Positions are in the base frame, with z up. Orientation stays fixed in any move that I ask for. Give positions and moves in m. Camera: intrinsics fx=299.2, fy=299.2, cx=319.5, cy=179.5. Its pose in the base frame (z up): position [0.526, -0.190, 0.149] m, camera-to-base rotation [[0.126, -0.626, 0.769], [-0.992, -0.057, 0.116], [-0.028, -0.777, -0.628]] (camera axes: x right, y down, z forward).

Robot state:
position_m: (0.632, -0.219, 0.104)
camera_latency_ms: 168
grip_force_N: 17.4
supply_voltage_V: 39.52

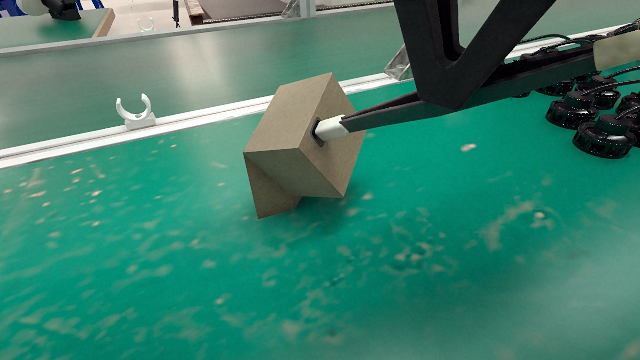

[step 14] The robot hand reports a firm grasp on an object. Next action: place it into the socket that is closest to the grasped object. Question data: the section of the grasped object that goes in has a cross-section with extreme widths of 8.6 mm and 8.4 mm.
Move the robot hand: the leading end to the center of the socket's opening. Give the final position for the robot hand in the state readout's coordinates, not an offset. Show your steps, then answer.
Now at (0.632, -0.219, 0.104)
Move by (0.000, 0.001, 0.000)
x: 0.632 + 0.000 = 0.632
y: -0.219 + 0.001 = -0.218
z: 0.104 + 0.000 = 0.104
=> (0.632, -0.218, 0.104)
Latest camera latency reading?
168 ms
